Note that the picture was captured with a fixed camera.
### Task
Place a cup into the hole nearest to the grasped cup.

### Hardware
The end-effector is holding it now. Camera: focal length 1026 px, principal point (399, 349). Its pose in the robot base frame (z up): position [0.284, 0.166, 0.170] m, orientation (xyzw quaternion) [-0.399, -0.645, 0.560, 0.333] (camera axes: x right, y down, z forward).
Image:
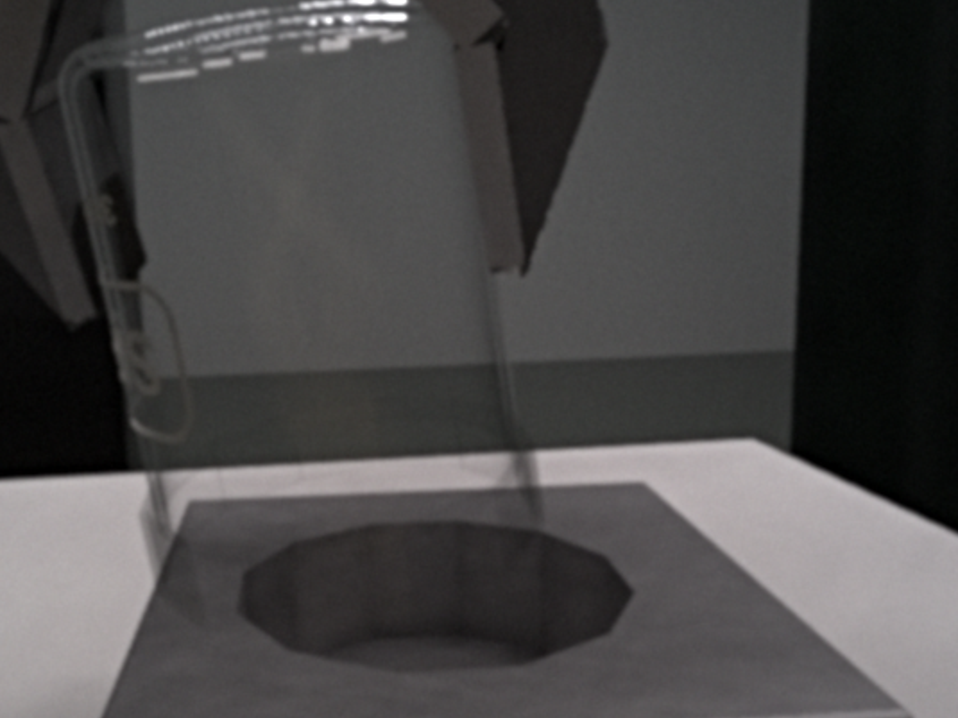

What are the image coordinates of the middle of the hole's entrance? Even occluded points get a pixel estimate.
(432, 582)
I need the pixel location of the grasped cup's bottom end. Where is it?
(350, 537)
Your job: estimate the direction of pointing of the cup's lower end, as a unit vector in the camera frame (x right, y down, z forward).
[0.15, 0.96, 0.25]
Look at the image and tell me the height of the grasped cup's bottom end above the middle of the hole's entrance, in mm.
8
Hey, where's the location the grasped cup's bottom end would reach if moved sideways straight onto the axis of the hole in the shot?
(431, 541)
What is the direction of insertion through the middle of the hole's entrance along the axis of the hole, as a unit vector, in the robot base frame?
[0.00, 0.00, -1.00]
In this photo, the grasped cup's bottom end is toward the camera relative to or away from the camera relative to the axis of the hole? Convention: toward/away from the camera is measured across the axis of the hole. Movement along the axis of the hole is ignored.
Away
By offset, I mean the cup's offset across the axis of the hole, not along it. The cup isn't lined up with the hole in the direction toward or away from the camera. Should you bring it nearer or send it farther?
Nearer
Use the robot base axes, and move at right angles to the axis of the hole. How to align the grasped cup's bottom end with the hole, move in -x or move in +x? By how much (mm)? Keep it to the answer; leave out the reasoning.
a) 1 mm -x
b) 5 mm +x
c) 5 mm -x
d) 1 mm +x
c
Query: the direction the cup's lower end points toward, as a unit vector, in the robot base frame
[-0.15, 0.07, -0.99]
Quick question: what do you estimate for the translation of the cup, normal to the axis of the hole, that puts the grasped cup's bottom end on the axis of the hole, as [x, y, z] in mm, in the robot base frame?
[-4.7, 15.6, 0.0]
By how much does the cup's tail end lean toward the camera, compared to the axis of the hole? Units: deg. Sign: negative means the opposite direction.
6
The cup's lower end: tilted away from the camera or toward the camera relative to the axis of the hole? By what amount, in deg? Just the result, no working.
6° away
